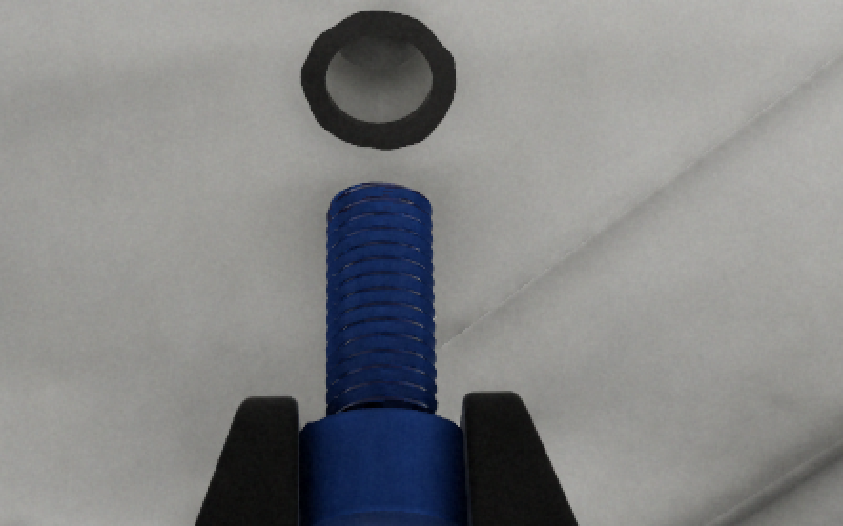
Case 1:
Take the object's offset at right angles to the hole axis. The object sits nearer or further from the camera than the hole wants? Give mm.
Further, 2.5 mm.
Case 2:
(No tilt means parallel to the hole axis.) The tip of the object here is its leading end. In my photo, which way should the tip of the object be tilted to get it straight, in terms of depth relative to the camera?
Away from the camera
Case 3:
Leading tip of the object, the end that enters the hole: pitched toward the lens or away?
Toward the lens
